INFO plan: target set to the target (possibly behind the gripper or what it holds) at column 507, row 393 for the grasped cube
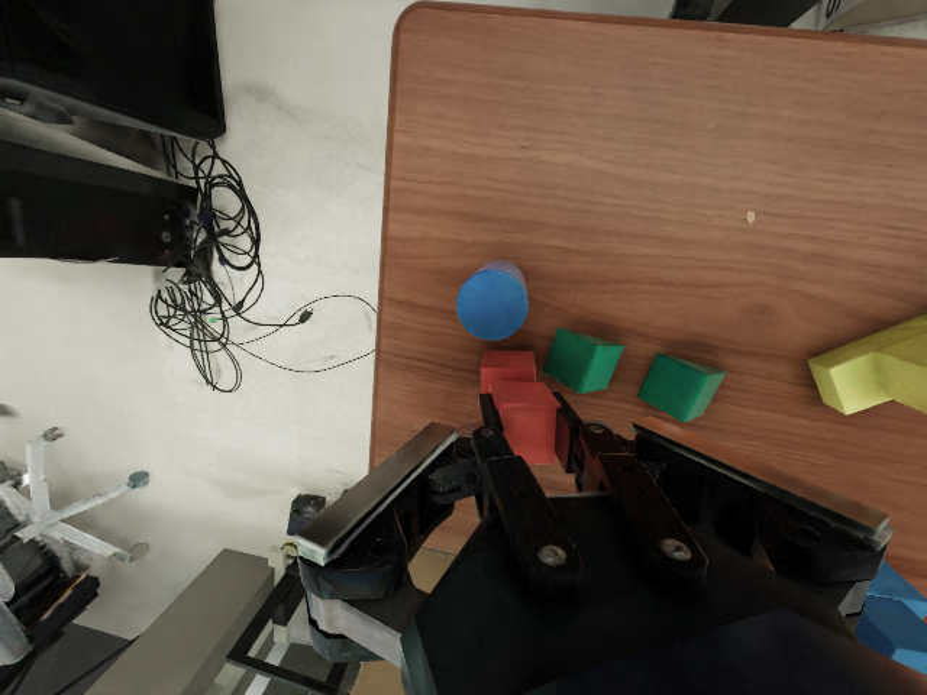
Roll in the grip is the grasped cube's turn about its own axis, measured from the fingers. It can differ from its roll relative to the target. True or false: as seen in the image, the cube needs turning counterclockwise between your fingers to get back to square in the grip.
True
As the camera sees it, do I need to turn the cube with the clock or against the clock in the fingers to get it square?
against
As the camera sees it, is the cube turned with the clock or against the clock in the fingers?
with
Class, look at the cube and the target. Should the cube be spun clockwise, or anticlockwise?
anticlockwise
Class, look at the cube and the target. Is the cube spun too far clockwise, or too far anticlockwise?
clockwise
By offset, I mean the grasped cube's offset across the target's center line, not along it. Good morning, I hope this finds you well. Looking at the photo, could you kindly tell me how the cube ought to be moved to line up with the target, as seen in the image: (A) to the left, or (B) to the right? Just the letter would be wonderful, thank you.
A
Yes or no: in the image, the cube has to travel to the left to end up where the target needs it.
Yes
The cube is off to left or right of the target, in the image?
Right
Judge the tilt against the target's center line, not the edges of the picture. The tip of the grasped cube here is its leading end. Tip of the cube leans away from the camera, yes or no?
Yes
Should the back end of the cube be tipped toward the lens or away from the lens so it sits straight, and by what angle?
Away from the lens, 5°
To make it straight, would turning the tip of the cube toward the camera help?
Yes
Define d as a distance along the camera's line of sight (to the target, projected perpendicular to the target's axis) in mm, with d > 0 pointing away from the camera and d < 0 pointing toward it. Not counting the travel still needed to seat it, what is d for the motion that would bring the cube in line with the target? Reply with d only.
-5.3
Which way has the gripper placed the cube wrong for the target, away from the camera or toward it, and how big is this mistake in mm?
Away from the camera, 5.3 mm.
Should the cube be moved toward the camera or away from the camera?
toward the camera
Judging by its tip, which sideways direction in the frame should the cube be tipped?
Right
